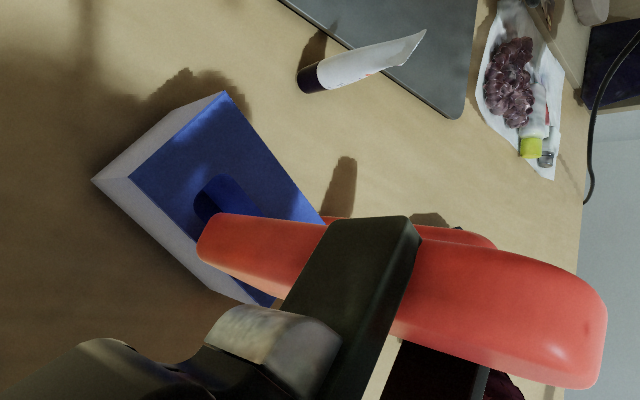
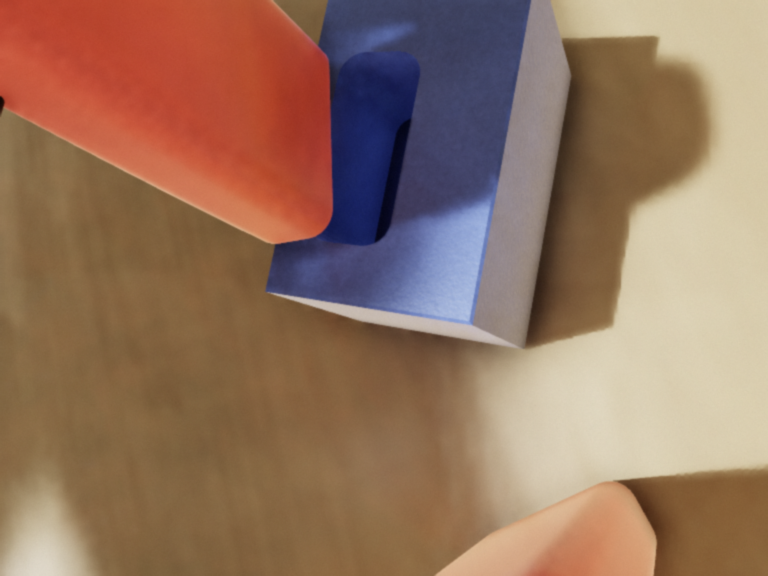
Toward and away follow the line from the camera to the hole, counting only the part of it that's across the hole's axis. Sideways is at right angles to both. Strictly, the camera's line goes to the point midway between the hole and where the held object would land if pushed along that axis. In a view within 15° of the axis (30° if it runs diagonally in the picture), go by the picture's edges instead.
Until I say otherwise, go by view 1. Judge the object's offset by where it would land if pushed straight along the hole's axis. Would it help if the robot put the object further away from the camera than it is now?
Yes

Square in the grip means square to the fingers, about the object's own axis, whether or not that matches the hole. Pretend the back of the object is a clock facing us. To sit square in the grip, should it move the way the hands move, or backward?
It should move the way the hands move, 14°.

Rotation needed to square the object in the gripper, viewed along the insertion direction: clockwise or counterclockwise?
Clockwise

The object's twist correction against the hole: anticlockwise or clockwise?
The twist correction is clockwise.

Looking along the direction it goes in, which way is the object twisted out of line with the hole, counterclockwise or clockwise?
It's twisted 15° counterclockwise out of line.

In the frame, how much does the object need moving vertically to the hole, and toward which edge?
11.2 mm, toward the top edge

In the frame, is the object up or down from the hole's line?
It's down from the line in the frame.
